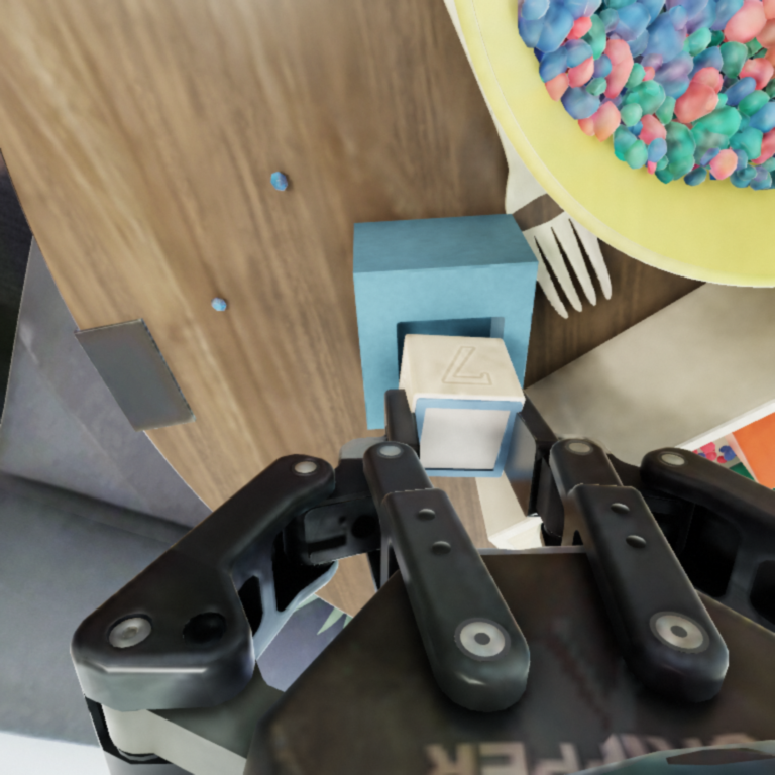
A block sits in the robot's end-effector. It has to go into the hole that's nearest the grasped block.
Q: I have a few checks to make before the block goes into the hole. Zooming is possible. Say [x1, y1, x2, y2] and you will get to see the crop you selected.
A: [320, 270, 550, 500]
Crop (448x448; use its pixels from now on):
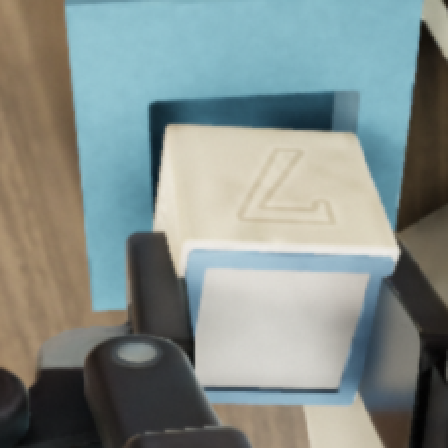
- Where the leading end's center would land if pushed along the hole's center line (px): [242, 180]
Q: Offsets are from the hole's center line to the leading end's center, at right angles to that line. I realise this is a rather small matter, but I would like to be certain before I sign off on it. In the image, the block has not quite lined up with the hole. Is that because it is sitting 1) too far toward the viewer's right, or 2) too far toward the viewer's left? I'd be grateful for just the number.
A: 2
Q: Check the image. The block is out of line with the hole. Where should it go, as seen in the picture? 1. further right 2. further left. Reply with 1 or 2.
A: 1
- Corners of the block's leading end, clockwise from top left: [165, 121], [357, 129], [319, 278], [146, 273]
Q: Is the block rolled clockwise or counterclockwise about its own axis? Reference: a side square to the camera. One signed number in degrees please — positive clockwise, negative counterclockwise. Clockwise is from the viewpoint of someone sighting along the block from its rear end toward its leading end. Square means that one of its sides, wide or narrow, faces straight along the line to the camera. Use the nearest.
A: 19
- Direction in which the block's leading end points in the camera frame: [-0.06, -0.62, 0.78]
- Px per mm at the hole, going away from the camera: 4.8
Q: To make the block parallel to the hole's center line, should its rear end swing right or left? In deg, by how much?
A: Left, 1°
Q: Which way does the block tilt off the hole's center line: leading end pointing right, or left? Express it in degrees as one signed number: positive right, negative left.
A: -1
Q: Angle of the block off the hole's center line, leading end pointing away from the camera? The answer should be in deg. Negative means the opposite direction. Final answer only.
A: -1
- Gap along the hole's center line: 6.6 mm
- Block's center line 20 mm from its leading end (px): [266, 286]
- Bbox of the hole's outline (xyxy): [148, 88, 360, 266]
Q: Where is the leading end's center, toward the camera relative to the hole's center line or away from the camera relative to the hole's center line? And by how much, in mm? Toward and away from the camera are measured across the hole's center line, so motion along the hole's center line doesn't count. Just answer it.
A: Toward, 0.7 mm
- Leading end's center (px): [247, 204]
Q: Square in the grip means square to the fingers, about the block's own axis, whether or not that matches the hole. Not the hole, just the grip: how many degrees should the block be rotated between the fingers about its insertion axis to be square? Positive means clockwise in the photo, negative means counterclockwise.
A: -4°
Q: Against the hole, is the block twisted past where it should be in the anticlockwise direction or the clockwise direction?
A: clockwise
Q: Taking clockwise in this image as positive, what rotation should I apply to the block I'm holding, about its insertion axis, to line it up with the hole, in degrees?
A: -8°
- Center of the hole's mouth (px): [252, 182]
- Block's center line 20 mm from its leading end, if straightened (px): [263, 285]
